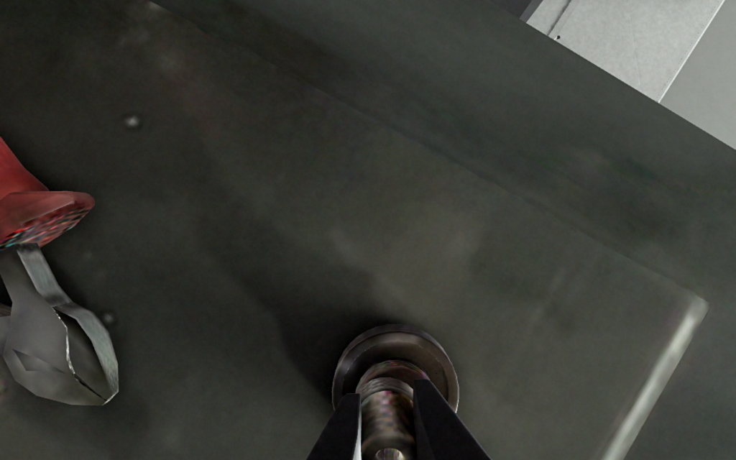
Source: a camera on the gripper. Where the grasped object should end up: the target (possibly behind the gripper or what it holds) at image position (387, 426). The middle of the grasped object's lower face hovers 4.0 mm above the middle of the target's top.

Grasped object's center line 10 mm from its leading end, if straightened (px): [388, 427]
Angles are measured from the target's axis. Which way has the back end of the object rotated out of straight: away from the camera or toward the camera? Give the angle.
Away from the camera, 26°
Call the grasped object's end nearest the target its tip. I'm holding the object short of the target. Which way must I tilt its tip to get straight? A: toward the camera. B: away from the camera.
B
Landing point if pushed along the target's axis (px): [386, 403]
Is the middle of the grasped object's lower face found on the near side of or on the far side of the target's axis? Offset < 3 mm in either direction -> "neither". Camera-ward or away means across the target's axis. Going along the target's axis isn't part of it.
Near side
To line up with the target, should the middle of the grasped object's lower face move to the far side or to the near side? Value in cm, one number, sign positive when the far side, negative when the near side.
0.47
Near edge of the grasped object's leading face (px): [385, 387]
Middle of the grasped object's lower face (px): [387, 409]
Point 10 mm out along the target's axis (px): [388, 444]
